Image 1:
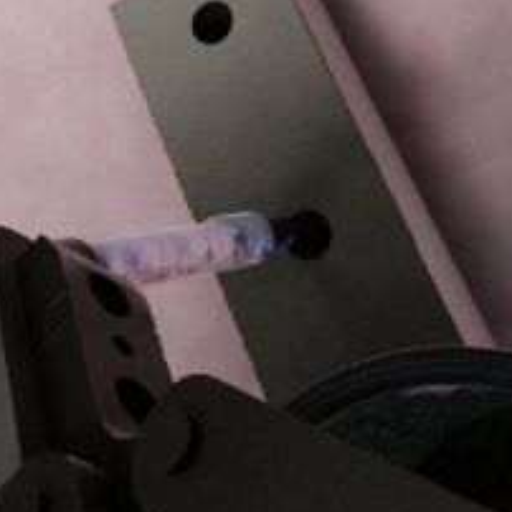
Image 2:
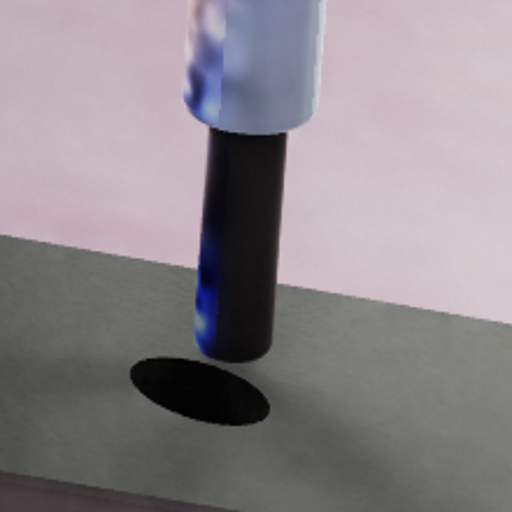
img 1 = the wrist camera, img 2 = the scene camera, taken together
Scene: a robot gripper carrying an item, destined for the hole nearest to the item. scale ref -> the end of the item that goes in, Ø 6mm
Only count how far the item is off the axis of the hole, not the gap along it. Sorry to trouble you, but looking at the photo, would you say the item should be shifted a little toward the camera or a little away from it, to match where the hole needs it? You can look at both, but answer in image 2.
toward
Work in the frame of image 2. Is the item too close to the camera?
No.
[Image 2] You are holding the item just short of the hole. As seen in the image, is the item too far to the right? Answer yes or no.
Yes
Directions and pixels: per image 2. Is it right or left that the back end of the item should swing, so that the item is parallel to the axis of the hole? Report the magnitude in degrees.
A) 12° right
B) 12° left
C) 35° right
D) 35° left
A
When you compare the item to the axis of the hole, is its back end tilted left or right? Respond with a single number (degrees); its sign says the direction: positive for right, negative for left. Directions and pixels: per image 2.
-12
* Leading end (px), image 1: (284, 230)
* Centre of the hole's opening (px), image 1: (307, 234)
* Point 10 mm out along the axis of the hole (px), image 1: (290, 228)
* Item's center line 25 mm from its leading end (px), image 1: (240, 239)
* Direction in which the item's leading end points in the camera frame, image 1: [0.39, 0.14, 0.91]
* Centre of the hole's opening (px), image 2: (200, 391)
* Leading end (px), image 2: (232, 352)
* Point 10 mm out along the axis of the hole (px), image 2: (235, 272)
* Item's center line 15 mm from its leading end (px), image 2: (245, 166)
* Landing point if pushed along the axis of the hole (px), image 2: (225, 374)
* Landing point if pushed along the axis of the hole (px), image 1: (287, 231)
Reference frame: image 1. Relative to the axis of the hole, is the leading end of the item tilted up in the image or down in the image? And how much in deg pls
10° up
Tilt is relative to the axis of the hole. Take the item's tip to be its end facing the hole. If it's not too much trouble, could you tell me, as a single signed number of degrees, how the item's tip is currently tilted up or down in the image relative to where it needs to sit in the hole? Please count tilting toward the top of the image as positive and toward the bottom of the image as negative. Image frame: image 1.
+10°
